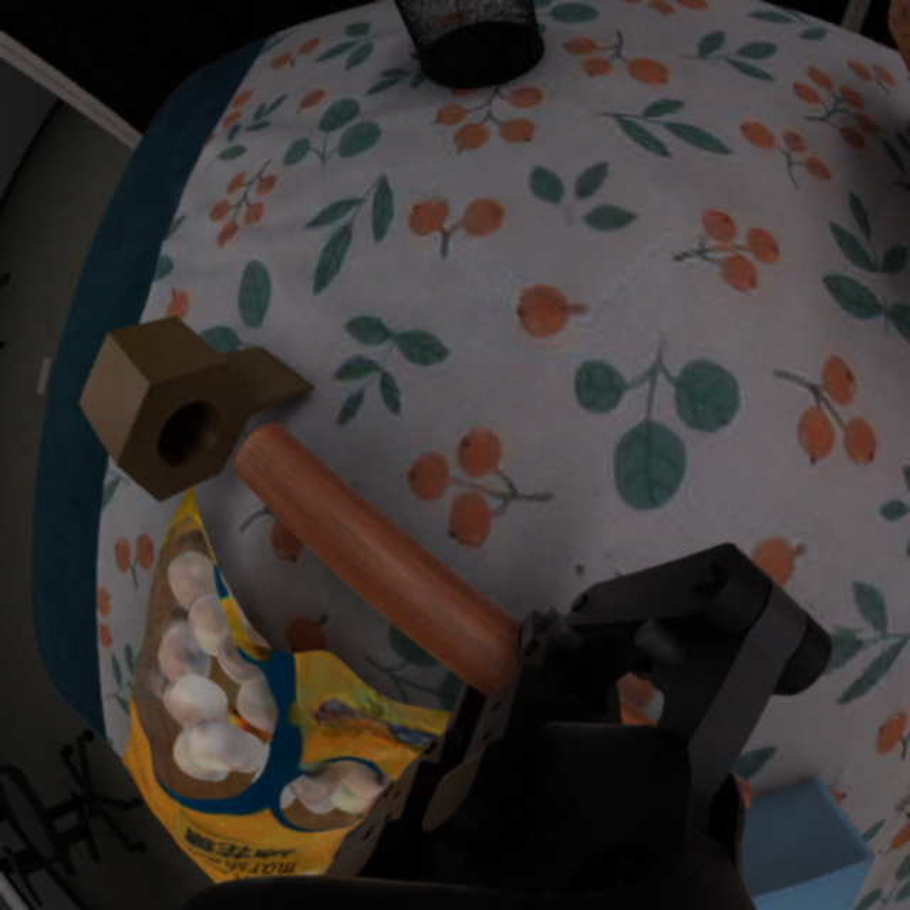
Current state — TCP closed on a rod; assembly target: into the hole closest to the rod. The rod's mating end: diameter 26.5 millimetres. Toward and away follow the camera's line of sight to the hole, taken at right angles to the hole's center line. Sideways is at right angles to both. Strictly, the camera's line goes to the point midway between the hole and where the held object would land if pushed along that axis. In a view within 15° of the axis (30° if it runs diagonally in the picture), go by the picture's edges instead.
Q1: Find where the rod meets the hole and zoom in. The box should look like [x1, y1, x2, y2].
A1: [80, 230, 490, 640]
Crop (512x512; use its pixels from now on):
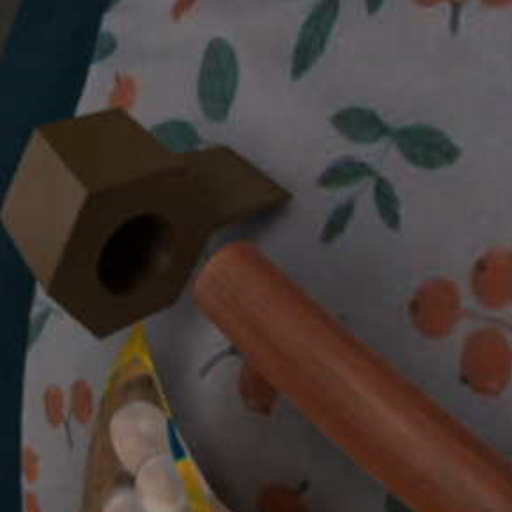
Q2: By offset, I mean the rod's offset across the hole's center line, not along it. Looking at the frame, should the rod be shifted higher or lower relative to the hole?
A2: Lower
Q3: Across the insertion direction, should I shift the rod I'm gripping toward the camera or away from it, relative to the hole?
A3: I should shift it toward the camera.
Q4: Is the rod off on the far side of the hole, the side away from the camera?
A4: Yes
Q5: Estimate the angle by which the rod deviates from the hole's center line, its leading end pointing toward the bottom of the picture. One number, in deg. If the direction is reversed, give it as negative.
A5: -1
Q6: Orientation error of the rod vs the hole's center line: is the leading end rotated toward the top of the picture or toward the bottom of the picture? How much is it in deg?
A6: 1° up
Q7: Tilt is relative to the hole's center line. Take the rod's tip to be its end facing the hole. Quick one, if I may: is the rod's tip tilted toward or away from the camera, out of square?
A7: Toward
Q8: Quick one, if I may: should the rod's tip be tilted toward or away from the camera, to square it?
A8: Away
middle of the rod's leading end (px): [224, 273]
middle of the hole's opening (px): [137, 256]
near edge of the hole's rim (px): [113, 232]
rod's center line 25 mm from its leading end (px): [279, 326]
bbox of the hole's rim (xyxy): [97, 213, 175, 295]
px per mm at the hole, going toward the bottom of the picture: 3.0
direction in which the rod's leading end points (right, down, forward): [-0.78, -0.61, 0.15]
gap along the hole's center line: 30.3 mm
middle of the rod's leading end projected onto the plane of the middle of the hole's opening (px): [172, 224]
